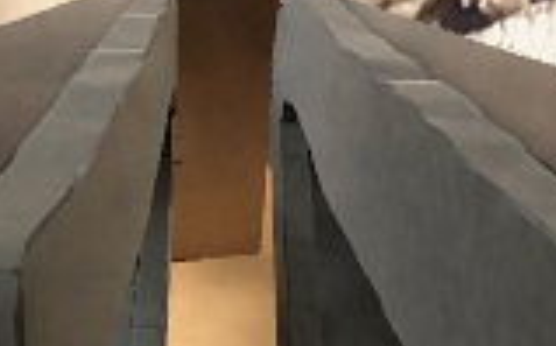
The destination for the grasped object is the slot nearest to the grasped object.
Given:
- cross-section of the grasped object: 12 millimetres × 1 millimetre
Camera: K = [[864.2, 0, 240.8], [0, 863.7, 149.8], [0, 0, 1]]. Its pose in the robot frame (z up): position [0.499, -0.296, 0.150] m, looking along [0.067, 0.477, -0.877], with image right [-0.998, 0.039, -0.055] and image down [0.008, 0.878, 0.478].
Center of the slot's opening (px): [200, 253]
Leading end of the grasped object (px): [213, 253]
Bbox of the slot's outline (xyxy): [152, 242, 247, 265]
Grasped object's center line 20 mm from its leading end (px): [216, 151]
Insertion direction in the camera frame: [0.17, 0.70, 0.70]
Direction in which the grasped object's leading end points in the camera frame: [-0.04, 0.66, 0.75]
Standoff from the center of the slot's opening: 4 mm
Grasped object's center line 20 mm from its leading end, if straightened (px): [180, 145]
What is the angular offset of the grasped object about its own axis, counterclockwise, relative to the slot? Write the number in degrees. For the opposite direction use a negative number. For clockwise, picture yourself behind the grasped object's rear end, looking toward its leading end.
4
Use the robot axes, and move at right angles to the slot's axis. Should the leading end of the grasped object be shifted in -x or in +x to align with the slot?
+x
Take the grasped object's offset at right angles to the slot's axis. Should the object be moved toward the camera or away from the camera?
away from the camera
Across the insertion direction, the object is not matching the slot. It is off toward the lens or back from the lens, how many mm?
Toward the lens, 4 mm.
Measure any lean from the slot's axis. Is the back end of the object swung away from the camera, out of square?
No
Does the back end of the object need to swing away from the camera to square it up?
Yes
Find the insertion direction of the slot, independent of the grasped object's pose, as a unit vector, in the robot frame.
[-0.12, 0.95, -0.29]
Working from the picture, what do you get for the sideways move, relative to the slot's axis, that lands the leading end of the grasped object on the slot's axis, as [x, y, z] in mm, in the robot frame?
[2.9, -0.6, -3.2]
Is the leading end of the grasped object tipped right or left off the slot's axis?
Left
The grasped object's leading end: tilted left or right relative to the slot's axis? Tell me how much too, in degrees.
10° left
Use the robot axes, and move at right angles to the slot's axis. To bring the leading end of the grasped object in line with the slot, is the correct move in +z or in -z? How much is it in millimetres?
3 mm -z
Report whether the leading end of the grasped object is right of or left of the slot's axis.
Right
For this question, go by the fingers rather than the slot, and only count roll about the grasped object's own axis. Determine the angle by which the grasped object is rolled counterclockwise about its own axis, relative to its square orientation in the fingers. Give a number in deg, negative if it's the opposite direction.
3
